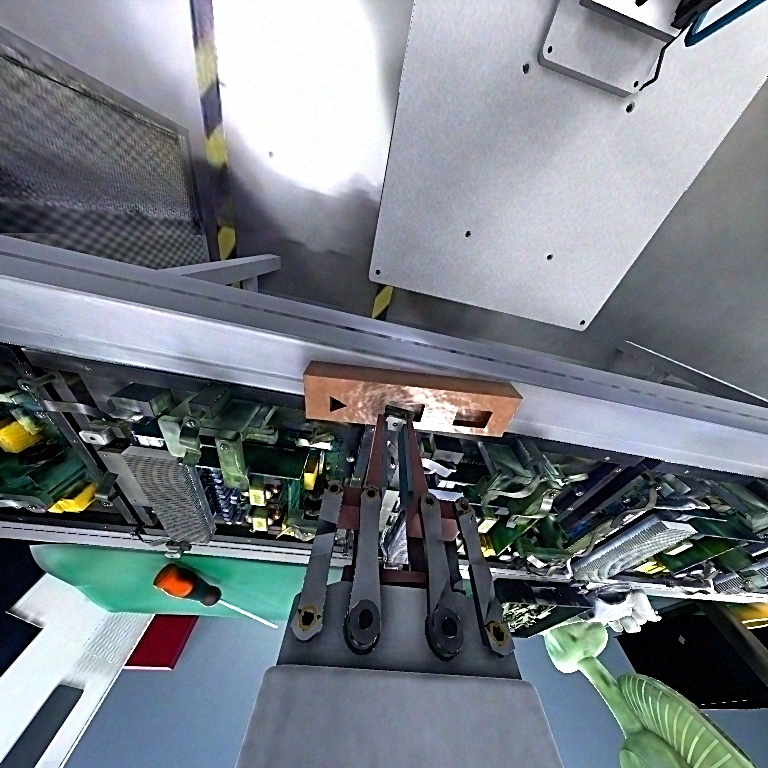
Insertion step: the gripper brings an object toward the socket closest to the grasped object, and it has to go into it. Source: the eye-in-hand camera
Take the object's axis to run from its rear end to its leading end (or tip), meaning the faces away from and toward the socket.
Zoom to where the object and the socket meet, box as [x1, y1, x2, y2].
[330, 370, 430, 470]
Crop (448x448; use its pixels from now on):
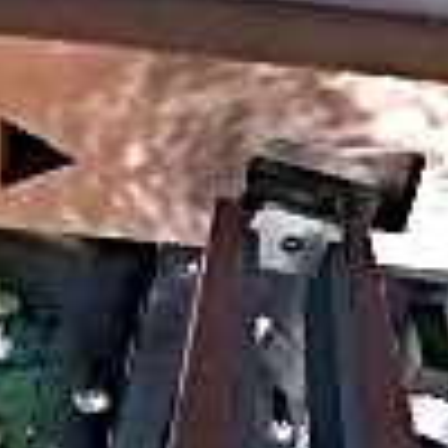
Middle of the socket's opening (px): [337, 187]
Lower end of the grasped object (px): [304, 198]
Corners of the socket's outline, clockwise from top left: [265, 138], [427, 155], [404, 234], [251, 219]
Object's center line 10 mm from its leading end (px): [306, 234]
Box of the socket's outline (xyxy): [251, 138, 427, 234]
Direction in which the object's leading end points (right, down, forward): [0.01, -0.49, 0.87]
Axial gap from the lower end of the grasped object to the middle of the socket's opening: 0.0034 m
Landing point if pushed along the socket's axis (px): [303, 186]
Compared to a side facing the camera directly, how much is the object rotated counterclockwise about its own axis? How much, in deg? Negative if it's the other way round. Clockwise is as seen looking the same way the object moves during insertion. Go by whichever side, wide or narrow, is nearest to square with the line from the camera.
-22
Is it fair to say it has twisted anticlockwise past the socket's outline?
No
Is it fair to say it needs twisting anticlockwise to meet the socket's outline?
Yes
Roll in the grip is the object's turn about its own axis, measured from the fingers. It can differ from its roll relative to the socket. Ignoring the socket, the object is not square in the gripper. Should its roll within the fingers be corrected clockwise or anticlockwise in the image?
Anticlockwise
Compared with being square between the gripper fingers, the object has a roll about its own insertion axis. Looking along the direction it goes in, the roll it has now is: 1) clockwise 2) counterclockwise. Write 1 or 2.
1
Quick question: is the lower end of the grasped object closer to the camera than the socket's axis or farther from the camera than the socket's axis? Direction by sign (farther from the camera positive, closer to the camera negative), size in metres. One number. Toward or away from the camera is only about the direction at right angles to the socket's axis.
-0.0010
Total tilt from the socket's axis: 4°
